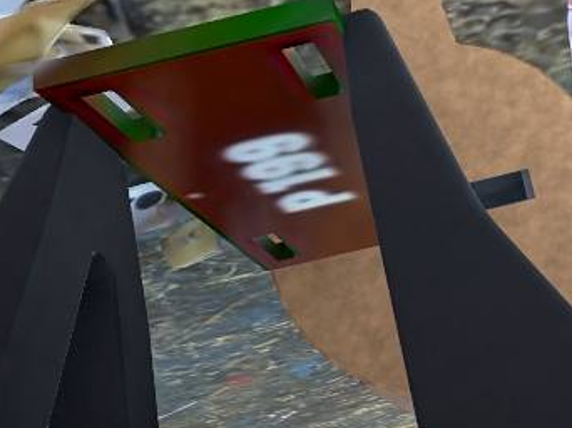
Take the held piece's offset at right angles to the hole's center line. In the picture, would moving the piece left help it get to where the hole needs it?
No

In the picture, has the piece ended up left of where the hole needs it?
Yes

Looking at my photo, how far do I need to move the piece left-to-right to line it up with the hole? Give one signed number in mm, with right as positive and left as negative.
+7 mm

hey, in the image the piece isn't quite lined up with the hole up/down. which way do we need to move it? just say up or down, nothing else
up

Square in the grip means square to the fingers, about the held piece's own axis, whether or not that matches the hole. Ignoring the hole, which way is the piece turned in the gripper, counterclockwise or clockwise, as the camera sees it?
It's turned clockwise in the gripper.
